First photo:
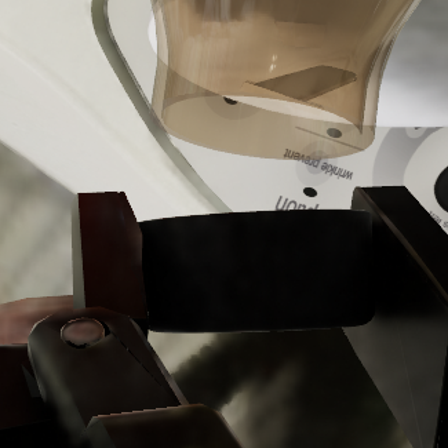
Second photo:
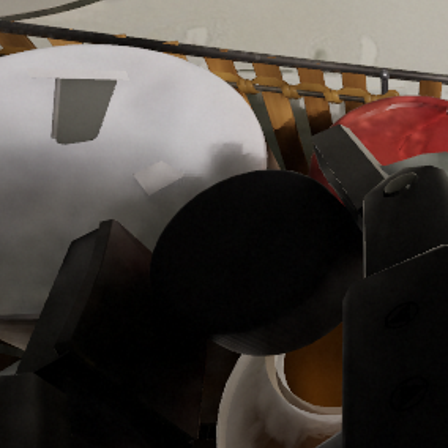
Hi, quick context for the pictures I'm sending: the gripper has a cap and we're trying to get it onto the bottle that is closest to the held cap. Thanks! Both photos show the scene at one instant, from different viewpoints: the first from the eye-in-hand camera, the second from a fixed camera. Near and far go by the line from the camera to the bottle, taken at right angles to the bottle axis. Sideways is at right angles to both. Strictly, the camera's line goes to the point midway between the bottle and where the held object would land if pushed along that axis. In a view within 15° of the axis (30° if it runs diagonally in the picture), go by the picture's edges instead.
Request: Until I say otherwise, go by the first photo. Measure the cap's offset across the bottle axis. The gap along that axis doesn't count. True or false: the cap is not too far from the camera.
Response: False

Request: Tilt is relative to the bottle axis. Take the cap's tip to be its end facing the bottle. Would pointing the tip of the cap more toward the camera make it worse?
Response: Yes

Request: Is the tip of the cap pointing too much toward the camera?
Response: Yes

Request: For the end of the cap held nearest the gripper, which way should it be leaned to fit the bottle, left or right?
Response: left

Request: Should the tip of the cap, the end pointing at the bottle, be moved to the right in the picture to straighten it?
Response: Yes
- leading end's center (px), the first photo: (249, 217)
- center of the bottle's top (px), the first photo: (260, 129)
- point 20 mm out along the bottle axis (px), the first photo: (234, 295)
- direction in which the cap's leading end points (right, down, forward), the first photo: [-0.04, -1.00, 0.03]
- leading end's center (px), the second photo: (288, 274)
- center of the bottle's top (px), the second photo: (344, 342)
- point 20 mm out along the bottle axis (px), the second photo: (326, 304)
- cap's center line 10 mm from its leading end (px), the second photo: (258, 250)
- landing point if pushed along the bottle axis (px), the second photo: (297, 290)
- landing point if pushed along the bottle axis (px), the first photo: (258, 160)
